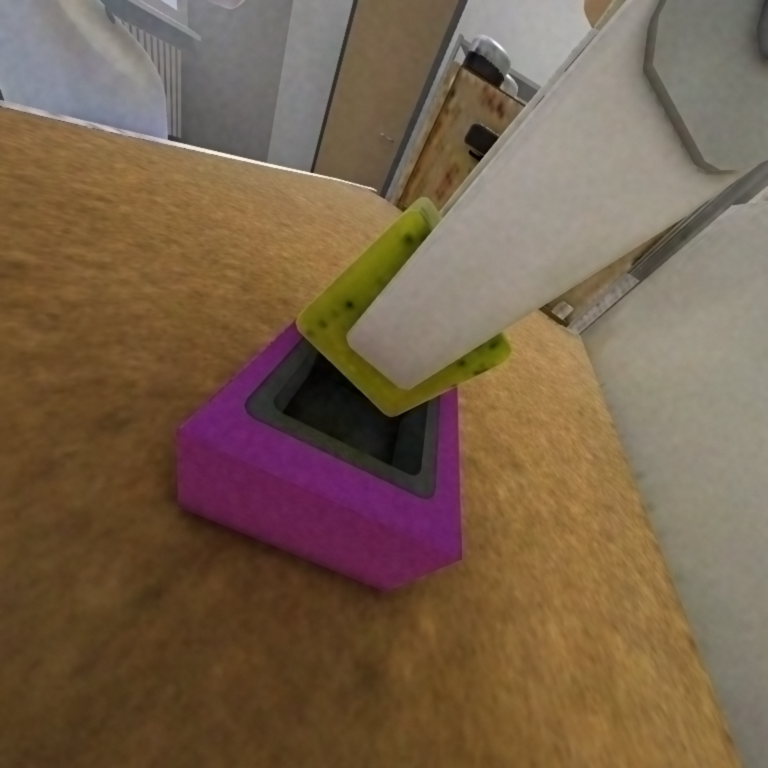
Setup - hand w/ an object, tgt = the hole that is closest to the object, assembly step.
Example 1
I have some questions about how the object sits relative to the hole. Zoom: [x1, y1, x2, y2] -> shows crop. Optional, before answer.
[150, 250, 440, 540]
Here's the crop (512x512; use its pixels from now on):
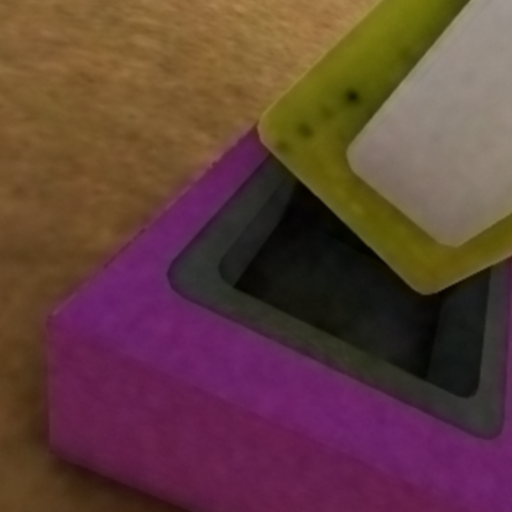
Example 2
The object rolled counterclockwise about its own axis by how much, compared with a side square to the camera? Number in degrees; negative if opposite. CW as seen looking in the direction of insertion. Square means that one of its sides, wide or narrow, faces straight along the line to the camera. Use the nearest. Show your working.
Across its leading end, its midline runs from [294, 86] to [436, 236]
Square to the camera, that would run from [306, 79] to [430, 249]
So it's rolled about 15° counterclockwise
Answer: 15
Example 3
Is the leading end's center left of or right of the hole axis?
left
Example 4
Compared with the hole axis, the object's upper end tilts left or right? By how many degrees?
22 degrees right
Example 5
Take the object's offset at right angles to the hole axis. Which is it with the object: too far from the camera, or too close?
Too far from the camera, 8.3 mm.
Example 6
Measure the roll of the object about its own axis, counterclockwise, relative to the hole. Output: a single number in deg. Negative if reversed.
1
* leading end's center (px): [370, 167]
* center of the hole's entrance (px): [384, 250]
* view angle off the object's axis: 60 degrees
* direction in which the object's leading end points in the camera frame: [-0.74, 0.44, 0.50]
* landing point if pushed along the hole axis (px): [354, 198]
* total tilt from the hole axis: 22 degrees
